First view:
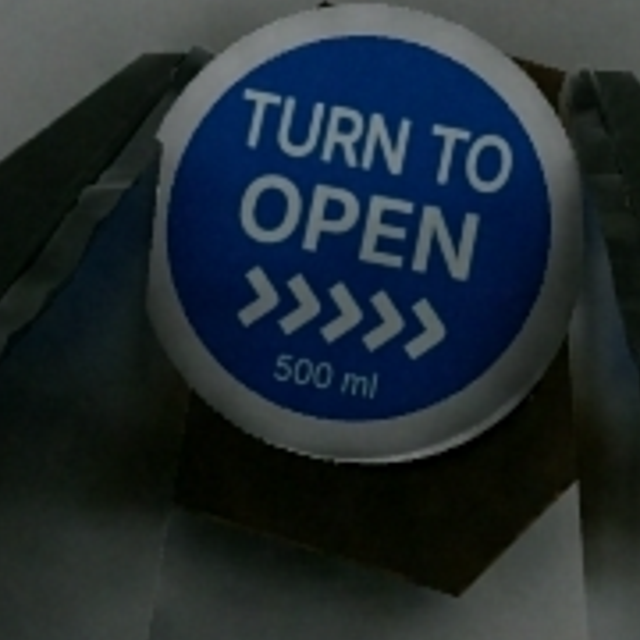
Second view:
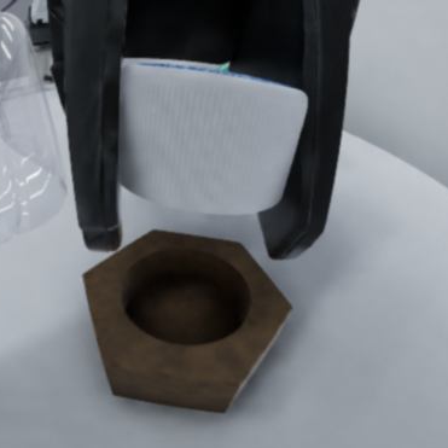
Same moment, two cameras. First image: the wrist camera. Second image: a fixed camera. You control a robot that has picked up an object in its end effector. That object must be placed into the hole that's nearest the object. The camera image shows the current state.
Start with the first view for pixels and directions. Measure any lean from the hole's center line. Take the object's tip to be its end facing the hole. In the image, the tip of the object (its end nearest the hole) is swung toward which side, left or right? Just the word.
right
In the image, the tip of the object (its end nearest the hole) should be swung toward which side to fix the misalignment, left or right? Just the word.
left
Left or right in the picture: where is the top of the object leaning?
Left
